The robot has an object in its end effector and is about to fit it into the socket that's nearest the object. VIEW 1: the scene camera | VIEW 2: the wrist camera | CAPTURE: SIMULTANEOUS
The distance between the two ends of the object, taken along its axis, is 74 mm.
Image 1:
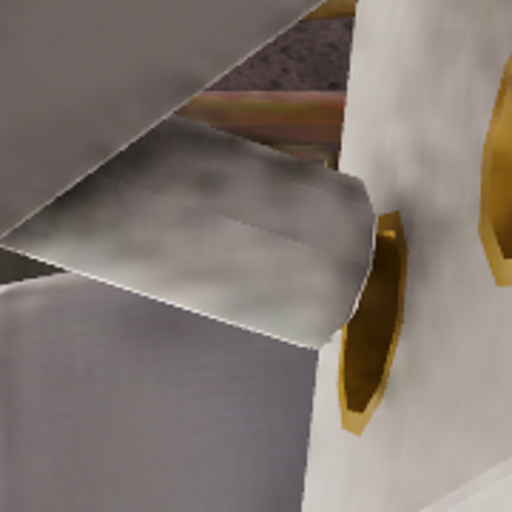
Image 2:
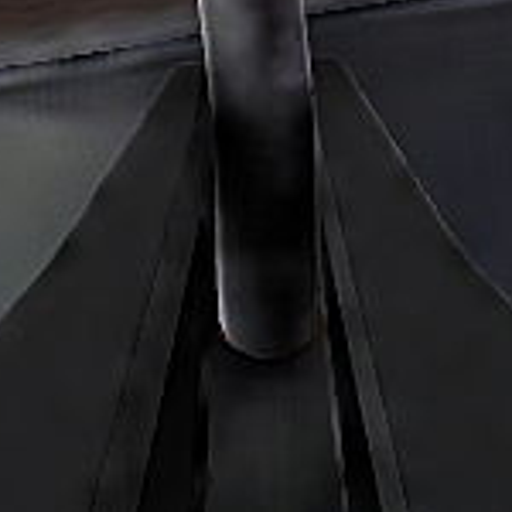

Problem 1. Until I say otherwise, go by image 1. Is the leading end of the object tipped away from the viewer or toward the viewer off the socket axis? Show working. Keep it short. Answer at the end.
If it were straight, the object would be seen about 77° from end-on
It's seen about 68° from end-on
Its rear end leans 77 - 68 = 9° toward the viewer, so its leading end points away from the viewer
=> Away
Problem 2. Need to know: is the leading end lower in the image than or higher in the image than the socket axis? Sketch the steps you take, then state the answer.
Leading end at (339, 266), socket at (369, 321)
Gap along the axis ≈ 3.1 mm
Pushed straight in, it lands at (385, 275)
Its miss has a component of 47.6 px toward the top of the picture
Scale that way ≈ 15.59 px/mm
Offset = 47.6 / 15.59 = 3.1 mm
=> Higher
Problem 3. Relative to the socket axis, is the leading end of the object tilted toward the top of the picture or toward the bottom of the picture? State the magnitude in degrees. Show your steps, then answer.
Leading end at (339, 266)
10 mm back along its center line: (192, 218)
If it were straight, that would be at (183, 233)
The difference has a component of 15.8 px toward the top of the picture
At about 16.46 px/mm, that's 15.8 / 16.46 = 1.0 mm
Its rear end leans asin(1.0 / 10) = 6° that way, so its leading end points toward the bottom of the picture
=> 6 degrees down
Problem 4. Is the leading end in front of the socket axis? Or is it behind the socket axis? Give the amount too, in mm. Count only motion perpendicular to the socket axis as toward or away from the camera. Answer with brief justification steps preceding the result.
Image 1: leading end at (339, 266), socket at (369, 321)
Image 2: leading end at (267, 319), socket at (263, 315)
Let g be the gap along the axis, d the offset away from image 1's camera, and s the offset downward in image 1
s ≈ -3.0 mm
In image 1 it looks 2.6 mm out along the axis: 0.97 g + 0.25 d + 0.01 s = 2.6
In image 2 it looks 0.5 mm across the axis (right is positive): 0.8 d - 0.6 s = 0.5
Solving: g = 3.1 mm, d = -1.6 mm
=> 1.6 mm in front
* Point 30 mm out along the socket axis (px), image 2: (275, 121)
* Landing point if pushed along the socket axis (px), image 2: (266, 338)
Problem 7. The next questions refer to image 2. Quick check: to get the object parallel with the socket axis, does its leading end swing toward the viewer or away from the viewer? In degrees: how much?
10 degrees toward
